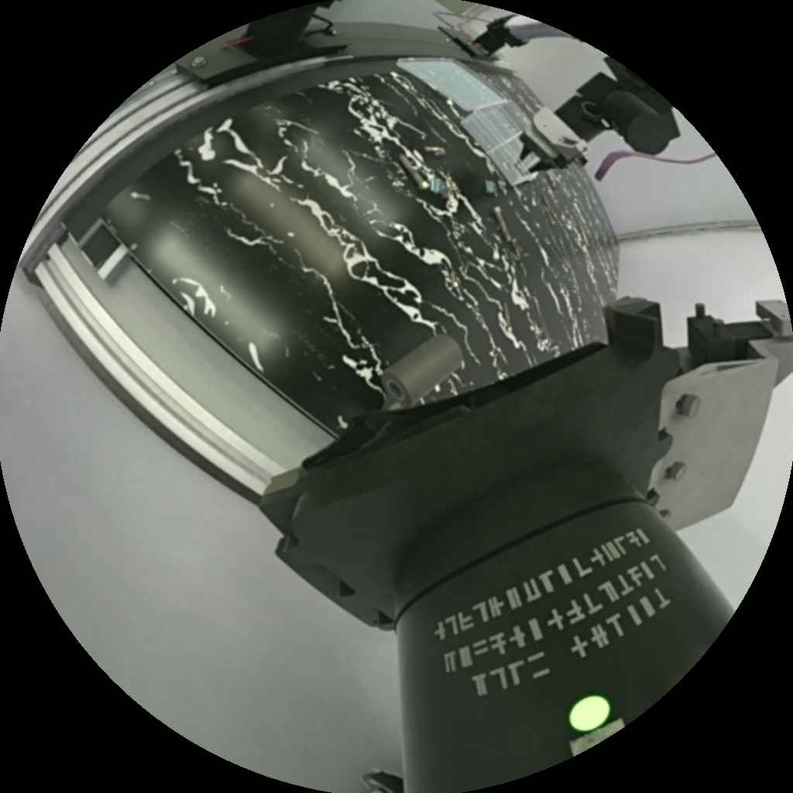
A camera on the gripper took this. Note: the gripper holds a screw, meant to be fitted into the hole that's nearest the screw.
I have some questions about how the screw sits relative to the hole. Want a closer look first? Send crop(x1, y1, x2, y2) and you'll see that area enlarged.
crop(360, 350, 460, 450)
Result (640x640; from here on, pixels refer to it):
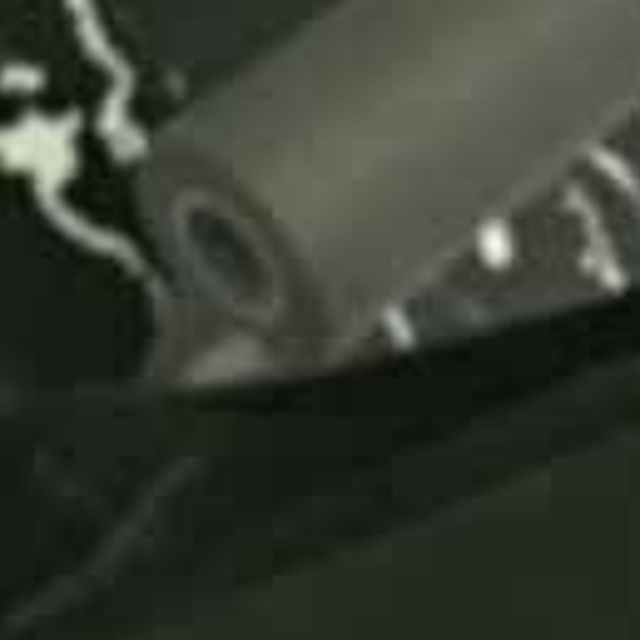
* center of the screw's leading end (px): (257, 356)
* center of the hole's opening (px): (227, 257)
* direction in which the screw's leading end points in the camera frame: [0.72, -0.57, 0.40]
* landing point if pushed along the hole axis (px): (294, 327)
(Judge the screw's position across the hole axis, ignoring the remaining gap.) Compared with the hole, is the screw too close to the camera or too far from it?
Too close
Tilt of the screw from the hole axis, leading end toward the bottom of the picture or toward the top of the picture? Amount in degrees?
up, 1 deg
